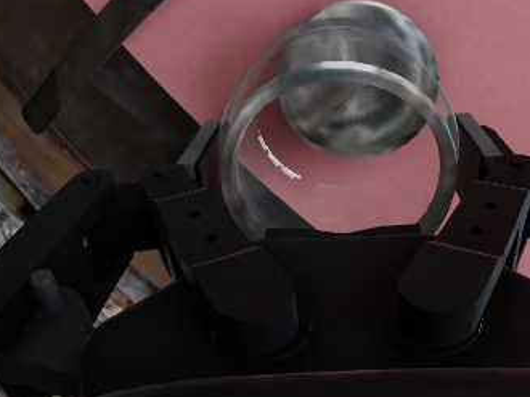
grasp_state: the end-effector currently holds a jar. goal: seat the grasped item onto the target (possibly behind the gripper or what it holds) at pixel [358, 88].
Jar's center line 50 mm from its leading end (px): (338,164)

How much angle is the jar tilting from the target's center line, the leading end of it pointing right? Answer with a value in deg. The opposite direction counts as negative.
-1

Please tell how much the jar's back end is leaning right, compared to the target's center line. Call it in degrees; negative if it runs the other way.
1

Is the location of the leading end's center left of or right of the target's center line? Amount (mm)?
Left, 8.0 mm

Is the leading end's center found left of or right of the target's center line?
Left

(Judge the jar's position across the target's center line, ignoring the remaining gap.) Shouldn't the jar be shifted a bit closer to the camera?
Yes

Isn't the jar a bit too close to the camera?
No
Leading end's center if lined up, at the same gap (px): (358,94)
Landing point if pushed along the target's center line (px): (339,104)
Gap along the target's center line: 7.8 mm
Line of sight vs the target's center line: 17 degrees
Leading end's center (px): (338,110)
